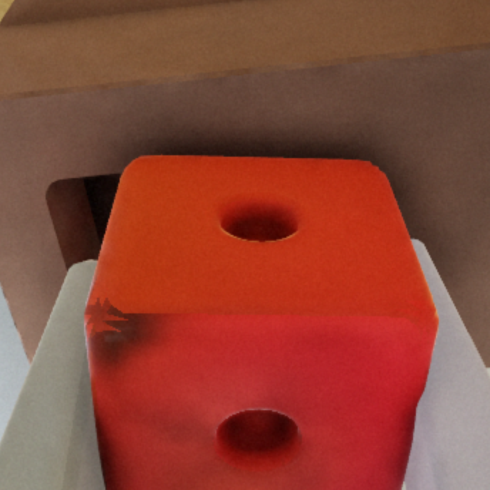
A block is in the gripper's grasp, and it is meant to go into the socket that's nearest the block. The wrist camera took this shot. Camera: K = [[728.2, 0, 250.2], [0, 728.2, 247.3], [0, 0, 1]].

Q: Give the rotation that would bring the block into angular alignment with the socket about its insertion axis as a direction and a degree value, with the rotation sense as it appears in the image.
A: anticlockwise 8 deg
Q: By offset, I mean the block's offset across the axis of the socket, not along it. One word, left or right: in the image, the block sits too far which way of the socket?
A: right
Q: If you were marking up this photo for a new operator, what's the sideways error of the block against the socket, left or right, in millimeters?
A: Right, 9.7 mm
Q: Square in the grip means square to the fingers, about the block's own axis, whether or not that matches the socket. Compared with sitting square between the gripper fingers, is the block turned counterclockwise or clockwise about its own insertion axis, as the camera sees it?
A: Clockwise
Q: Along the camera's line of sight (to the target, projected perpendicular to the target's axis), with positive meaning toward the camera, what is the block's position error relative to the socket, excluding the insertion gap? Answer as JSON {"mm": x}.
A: {"mm": 5.7}
